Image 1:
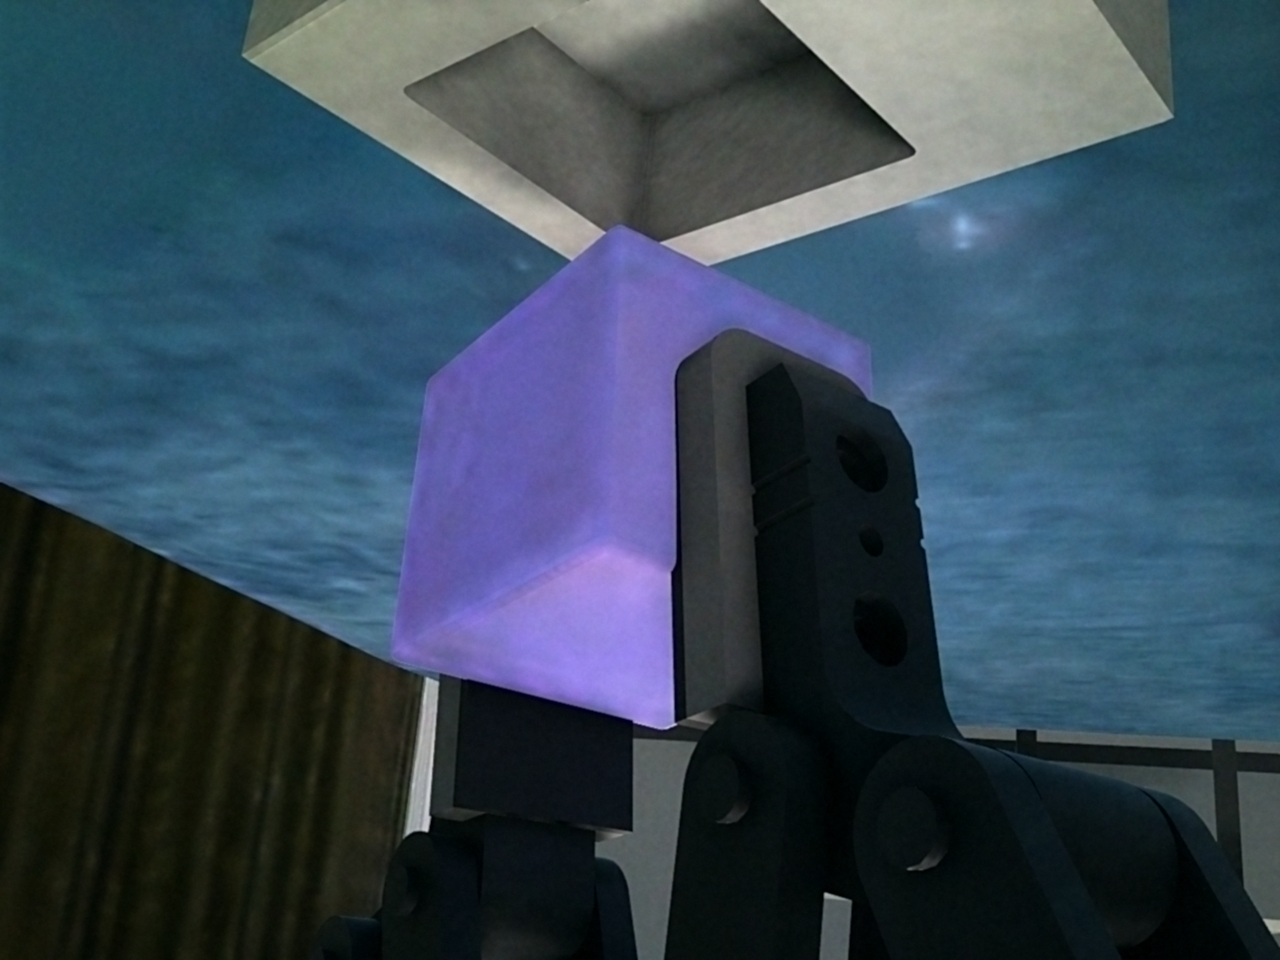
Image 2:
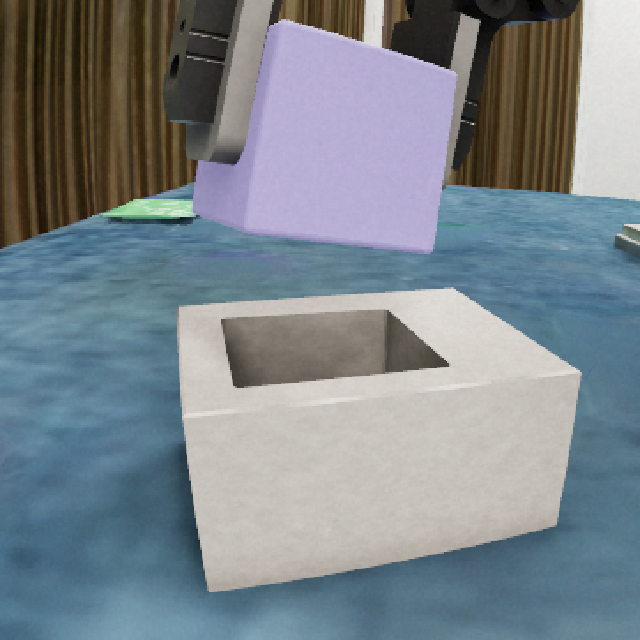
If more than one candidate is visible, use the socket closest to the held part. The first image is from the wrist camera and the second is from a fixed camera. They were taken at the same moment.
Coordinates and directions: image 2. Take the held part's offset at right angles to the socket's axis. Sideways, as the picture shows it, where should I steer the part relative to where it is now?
Further right
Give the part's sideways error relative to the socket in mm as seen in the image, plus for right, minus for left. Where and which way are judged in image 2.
-4 mm
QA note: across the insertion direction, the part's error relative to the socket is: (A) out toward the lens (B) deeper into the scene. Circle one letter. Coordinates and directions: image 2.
A
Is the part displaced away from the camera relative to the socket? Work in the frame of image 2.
No
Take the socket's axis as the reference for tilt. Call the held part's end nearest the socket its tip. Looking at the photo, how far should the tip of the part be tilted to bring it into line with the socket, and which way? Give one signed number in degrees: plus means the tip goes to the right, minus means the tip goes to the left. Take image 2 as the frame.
9°
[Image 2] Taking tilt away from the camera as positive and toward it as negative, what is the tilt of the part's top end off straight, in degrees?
+7°
